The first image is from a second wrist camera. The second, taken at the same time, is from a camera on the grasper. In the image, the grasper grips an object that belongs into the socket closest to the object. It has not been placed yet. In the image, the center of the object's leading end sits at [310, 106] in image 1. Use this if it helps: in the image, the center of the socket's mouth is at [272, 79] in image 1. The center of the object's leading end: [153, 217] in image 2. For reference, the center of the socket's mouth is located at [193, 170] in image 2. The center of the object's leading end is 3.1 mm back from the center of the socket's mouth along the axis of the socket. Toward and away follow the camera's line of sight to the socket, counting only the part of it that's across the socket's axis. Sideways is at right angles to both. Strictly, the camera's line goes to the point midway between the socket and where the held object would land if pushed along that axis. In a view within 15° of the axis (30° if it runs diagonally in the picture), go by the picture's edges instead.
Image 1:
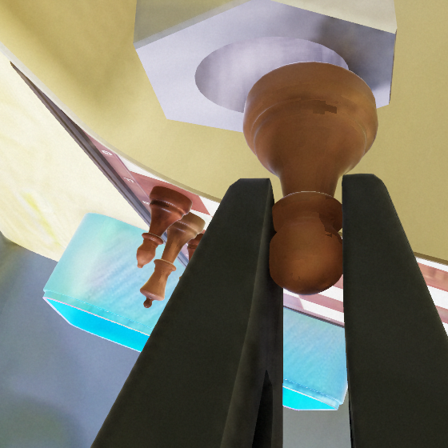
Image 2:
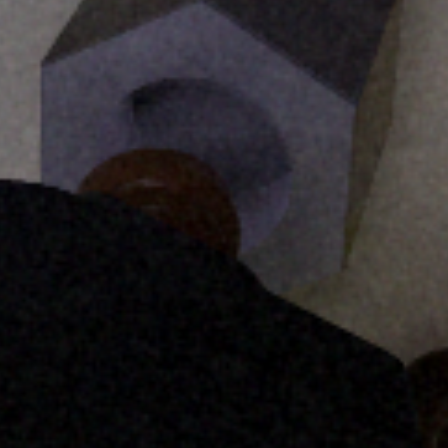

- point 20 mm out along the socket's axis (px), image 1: [277, 274]
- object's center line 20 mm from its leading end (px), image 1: [310, 285]
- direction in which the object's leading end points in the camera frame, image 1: [-0.04, -0.70, 0.71]
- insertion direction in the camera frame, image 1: [-0.08, -0.86, 0.51]
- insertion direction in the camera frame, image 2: [0.18, -0.48, 0.86]
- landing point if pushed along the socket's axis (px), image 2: [161, 199]
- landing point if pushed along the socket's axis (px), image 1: [309, 80]
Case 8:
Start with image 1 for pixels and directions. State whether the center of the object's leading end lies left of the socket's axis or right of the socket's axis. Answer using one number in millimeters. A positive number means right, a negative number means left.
3.7
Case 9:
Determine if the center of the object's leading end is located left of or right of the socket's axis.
right
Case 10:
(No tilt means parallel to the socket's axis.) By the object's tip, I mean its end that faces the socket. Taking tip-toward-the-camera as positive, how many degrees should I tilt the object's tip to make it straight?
15 degrees
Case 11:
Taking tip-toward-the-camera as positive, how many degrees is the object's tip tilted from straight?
-15 degrees
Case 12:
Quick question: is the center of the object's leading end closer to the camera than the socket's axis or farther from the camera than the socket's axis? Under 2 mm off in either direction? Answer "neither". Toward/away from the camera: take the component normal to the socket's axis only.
neither
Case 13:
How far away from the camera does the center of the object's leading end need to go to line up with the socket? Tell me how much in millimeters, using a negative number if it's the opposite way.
-0.5
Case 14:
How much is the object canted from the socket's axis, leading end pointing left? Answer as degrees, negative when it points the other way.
-3
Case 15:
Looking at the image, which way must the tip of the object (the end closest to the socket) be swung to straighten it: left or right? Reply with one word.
left
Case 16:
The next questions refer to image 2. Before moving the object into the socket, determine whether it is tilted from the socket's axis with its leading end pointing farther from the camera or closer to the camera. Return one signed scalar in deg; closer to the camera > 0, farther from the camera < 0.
0
